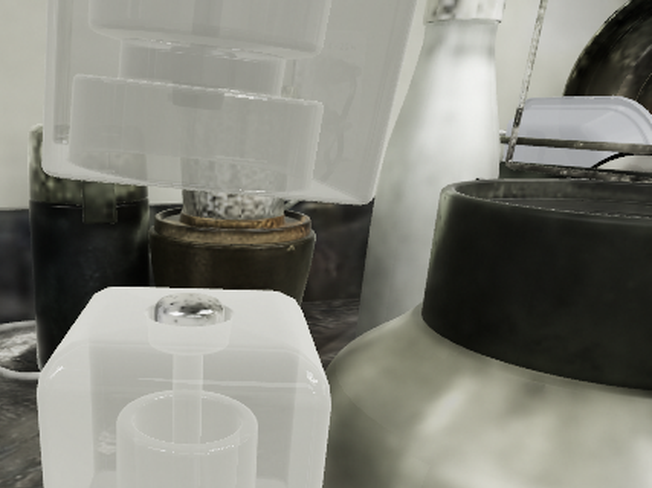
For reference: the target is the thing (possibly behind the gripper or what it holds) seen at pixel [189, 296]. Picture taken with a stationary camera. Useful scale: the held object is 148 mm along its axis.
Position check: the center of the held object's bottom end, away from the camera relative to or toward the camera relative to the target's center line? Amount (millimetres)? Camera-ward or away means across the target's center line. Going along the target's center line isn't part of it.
Toward, 0.7 mm
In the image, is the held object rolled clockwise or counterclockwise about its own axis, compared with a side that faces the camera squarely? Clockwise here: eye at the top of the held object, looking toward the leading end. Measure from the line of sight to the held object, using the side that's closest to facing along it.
Counterclockwise
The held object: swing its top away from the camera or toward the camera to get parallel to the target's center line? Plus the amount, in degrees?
Away, 1°
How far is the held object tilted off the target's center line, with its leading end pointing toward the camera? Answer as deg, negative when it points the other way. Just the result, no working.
-1
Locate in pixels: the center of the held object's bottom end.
(189, 170)
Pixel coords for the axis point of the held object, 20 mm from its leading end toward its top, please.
(204, 38)
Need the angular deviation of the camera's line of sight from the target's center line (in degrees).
74°
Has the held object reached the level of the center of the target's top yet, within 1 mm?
No
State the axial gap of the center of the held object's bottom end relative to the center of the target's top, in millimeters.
22.2 mm
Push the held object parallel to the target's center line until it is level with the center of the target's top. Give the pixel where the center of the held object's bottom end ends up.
(186, 297)
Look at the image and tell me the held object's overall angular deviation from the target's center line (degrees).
6°
